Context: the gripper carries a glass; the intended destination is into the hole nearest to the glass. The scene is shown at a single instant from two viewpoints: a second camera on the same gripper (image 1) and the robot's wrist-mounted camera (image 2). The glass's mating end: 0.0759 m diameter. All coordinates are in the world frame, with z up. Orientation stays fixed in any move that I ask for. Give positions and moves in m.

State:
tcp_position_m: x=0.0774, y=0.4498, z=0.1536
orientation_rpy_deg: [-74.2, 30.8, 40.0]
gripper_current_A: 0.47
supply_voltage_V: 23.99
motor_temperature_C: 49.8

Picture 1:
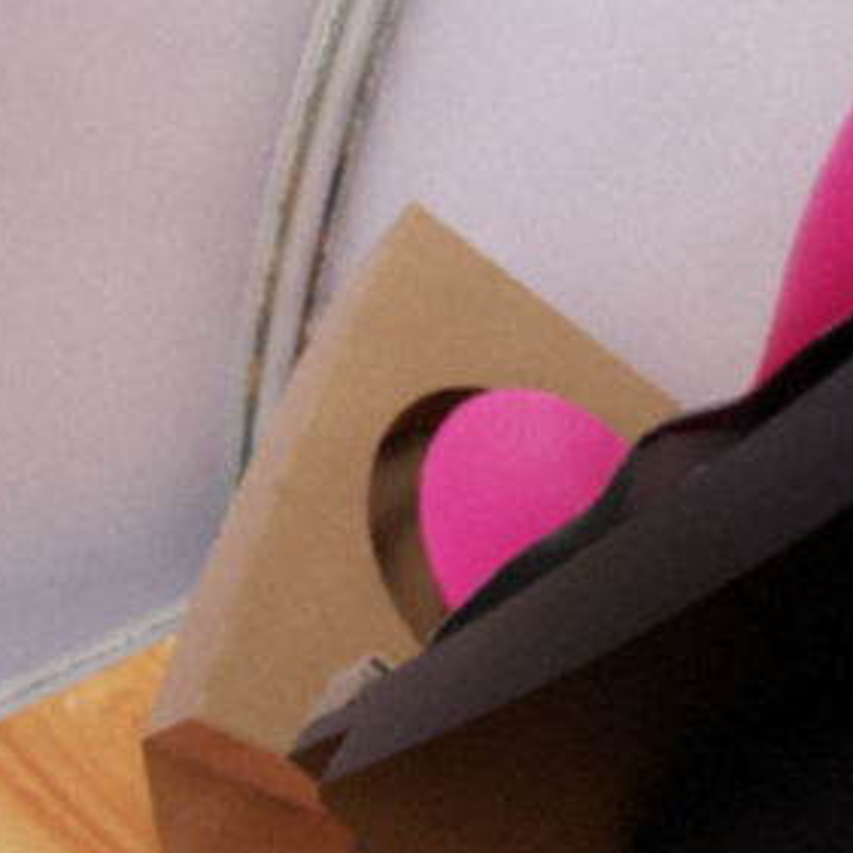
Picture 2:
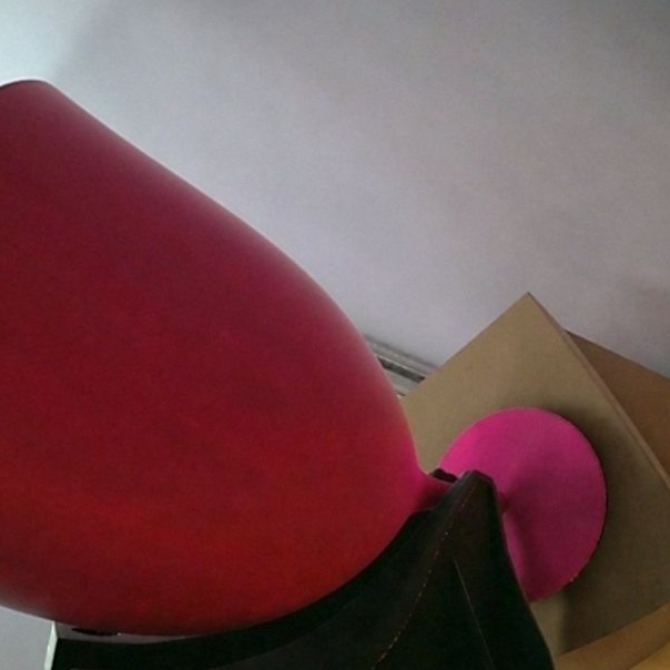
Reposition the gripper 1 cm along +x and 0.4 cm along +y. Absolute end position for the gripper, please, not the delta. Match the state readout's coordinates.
x=0.0874, y=0.4538, z=0.1536
